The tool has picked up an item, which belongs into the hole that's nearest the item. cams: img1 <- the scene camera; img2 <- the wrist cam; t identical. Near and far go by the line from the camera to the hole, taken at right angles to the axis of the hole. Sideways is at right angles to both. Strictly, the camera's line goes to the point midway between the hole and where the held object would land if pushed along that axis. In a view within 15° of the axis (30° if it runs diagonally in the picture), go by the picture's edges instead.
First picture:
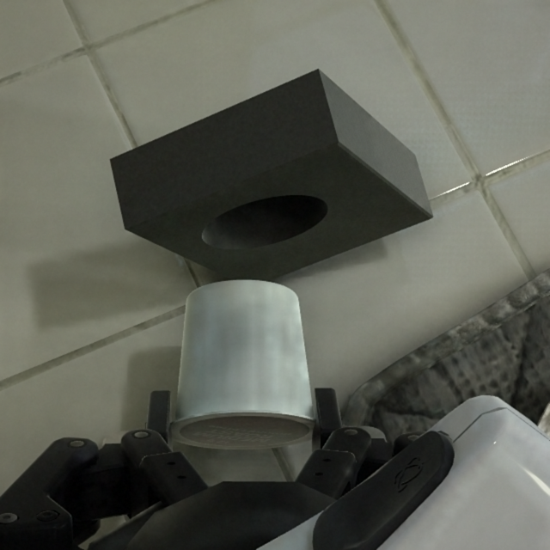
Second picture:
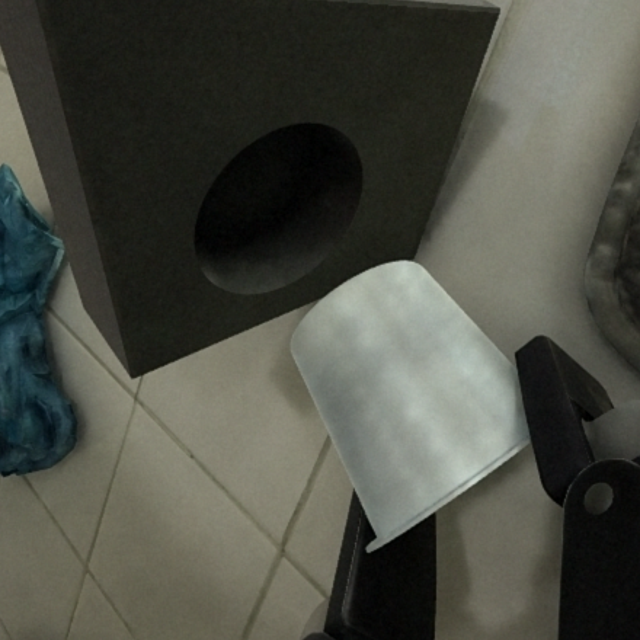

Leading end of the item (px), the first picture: (242, 296)
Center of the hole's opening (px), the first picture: (265, 223)
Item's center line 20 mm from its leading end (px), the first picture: (243, 356)
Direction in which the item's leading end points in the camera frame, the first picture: [-0.02, -0.94, 0.34]
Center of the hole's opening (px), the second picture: (288, 217)
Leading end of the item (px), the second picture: (357, 309)
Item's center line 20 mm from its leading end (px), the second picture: (404, 379)
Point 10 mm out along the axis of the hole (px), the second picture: (317, 244)
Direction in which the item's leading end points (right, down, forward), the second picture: [-0.55, -0.78, 0.30]
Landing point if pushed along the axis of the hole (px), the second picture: (313, 266)
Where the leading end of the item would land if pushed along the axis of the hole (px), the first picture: (230, 248)

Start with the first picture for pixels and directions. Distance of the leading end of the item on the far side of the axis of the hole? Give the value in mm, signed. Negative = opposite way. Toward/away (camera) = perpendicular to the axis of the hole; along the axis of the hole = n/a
14.5

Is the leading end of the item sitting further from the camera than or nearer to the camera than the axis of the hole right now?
Further

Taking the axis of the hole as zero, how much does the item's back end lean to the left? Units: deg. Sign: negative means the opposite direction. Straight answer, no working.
12

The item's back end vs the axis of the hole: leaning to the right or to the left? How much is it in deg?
12 deg left

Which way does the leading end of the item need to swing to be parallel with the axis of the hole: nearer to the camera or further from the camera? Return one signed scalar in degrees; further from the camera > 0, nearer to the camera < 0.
-1
